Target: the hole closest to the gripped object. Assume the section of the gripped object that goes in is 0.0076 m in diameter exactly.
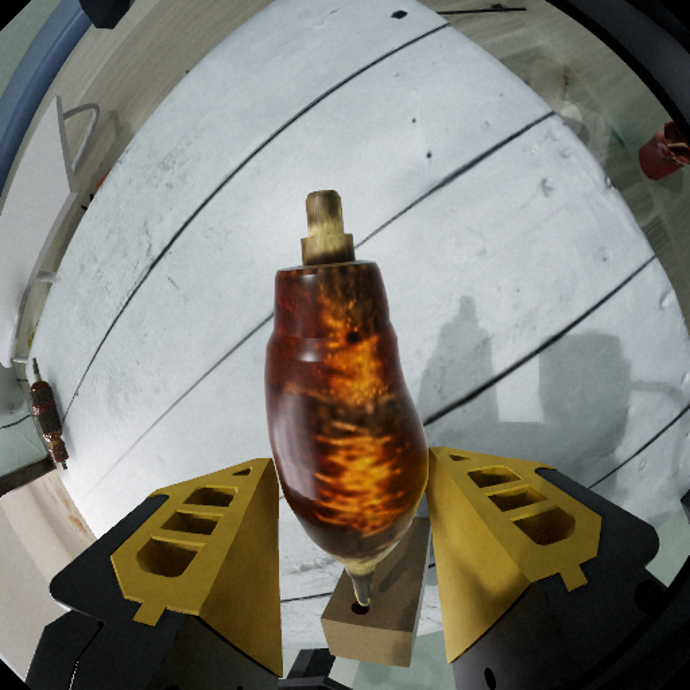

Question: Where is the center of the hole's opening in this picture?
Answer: [361, 607]

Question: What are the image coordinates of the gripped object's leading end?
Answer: [364, 601]

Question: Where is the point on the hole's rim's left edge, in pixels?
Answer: [351, 608]

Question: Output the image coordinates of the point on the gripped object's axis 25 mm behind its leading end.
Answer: [361, 574]

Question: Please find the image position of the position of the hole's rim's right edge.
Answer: [371, 606]

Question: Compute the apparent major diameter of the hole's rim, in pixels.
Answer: 21

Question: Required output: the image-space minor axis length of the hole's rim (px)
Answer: 15

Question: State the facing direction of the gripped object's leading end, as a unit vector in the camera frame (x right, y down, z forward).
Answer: [0.10, 0.95, 0.30]

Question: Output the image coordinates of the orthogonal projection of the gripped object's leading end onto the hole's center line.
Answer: [360, 601]

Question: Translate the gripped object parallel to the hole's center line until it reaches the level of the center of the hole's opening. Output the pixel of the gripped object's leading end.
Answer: [365, 606]

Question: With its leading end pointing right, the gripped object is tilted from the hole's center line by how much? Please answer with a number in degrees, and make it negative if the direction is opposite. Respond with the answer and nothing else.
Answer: 1

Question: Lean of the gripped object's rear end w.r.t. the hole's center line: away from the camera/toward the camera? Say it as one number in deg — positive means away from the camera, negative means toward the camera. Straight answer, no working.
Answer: -10

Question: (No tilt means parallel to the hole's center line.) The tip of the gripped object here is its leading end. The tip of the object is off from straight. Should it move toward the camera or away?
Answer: toward

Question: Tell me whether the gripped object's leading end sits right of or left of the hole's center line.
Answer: Right
